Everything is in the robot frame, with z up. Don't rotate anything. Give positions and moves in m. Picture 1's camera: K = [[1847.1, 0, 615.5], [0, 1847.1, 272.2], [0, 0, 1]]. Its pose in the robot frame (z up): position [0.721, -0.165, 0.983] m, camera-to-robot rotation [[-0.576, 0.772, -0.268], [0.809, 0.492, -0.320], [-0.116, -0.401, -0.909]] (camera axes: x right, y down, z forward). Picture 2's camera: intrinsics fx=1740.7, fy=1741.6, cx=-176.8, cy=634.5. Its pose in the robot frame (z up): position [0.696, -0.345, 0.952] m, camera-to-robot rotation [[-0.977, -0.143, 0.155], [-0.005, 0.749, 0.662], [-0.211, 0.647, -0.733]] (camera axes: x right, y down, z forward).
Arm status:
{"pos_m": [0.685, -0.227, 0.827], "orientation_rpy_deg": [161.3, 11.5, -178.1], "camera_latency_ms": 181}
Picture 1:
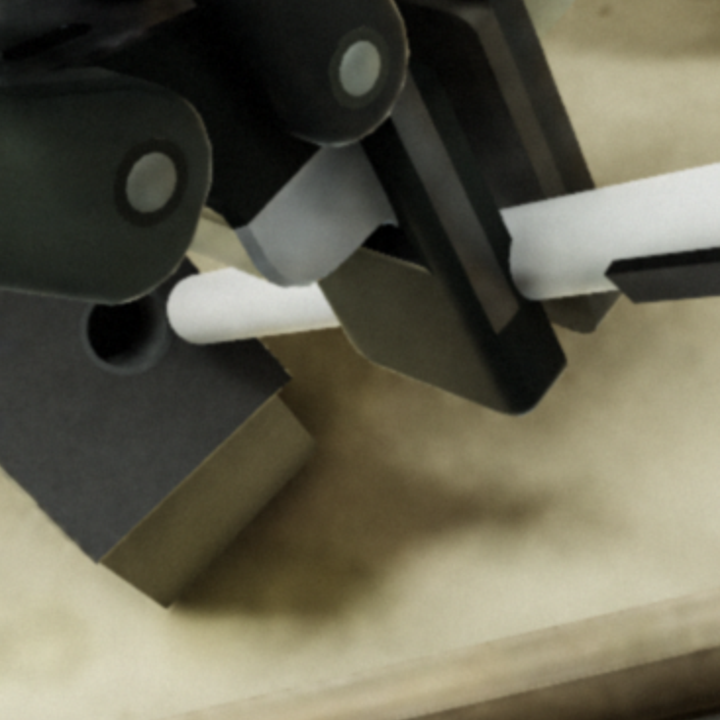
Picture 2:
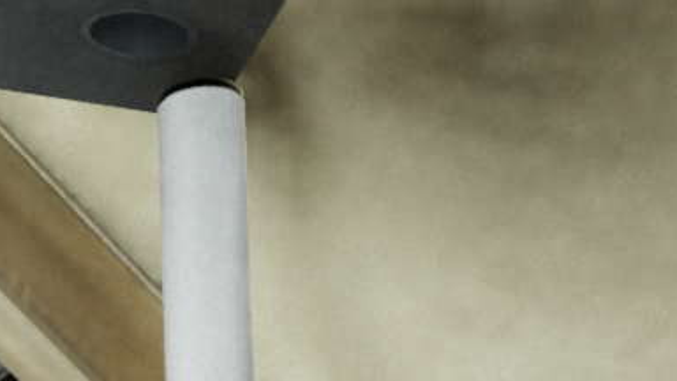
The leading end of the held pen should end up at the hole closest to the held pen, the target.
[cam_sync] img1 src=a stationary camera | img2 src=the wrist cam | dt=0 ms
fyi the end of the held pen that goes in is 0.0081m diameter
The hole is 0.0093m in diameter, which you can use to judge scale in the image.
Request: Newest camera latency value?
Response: 181 ms
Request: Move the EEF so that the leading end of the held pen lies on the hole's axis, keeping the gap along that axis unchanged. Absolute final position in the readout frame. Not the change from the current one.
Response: [0.691, -0.230, 0.830]
